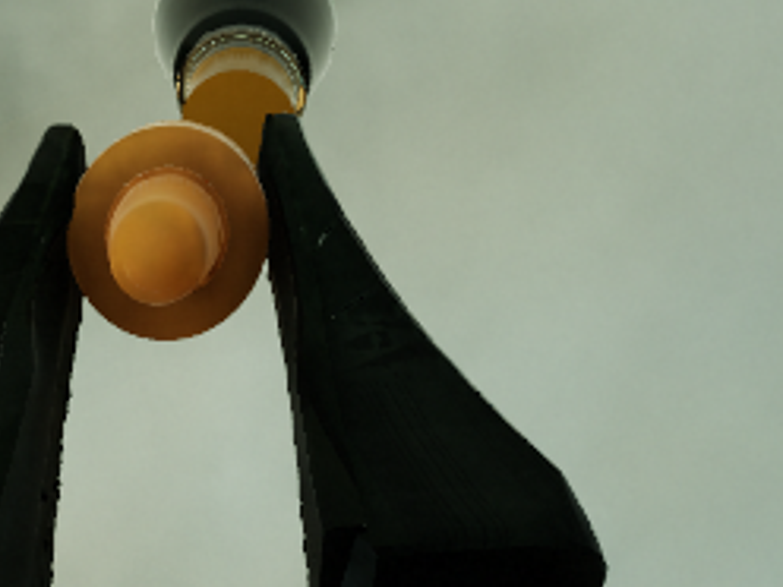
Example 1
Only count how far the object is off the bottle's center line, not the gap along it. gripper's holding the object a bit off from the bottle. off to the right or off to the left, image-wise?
to the left
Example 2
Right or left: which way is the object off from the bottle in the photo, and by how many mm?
Left, 10.1 mm
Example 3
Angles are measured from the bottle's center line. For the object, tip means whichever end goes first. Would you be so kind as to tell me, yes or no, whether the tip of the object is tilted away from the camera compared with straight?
Yes
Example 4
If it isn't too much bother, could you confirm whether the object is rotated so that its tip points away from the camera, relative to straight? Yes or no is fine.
Yes
